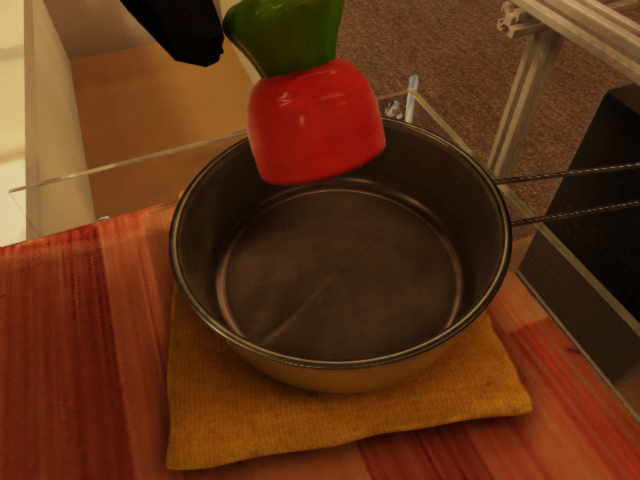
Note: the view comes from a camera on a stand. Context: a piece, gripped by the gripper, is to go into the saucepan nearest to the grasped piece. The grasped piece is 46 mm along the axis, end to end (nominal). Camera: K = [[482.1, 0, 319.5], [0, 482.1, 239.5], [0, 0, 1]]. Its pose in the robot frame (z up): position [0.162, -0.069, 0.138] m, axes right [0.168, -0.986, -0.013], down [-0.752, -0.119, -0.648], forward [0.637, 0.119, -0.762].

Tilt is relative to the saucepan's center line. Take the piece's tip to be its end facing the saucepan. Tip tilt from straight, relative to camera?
23° toward the camera.
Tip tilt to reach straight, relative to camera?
23° away from the camera.
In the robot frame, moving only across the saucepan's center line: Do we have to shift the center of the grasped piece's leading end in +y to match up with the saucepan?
no
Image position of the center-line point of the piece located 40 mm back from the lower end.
[280, 9]
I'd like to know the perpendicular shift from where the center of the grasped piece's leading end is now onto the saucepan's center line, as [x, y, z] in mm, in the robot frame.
[-9.2, -6.4, 0.0]
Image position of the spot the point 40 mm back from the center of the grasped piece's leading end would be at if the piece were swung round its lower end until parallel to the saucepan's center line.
[319, 20]
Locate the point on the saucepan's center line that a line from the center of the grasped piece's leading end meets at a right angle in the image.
[339, 184]
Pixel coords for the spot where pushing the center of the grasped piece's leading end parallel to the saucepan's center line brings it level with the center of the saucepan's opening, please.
[321, 188]
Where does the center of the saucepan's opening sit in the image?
[338, 212]
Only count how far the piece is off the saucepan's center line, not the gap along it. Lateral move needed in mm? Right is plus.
4.9 mm
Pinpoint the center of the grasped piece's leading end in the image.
[321, 160]
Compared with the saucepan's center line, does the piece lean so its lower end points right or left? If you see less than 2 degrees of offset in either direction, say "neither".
right
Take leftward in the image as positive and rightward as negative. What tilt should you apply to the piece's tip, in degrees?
14°
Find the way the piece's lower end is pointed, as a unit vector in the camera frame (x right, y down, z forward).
[0.25, 0.87, 0.43]
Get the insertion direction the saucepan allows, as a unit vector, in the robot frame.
[0.00, 0.00, -1.00]
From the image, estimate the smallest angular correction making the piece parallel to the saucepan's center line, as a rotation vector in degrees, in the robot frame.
[18, -20, 0]
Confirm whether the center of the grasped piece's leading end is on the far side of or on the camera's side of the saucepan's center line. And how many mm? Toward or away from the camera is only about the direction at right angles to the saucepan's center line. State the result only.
far side, 10.0 mm
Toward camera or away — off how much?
10.0 mm away from the camera.
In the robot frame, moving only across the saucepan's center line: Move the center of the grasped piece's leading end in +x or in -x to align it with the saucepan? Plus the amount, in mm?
-x, 9.2 mm
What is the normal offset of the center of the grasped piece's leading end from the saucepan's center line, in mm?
11.2 mm
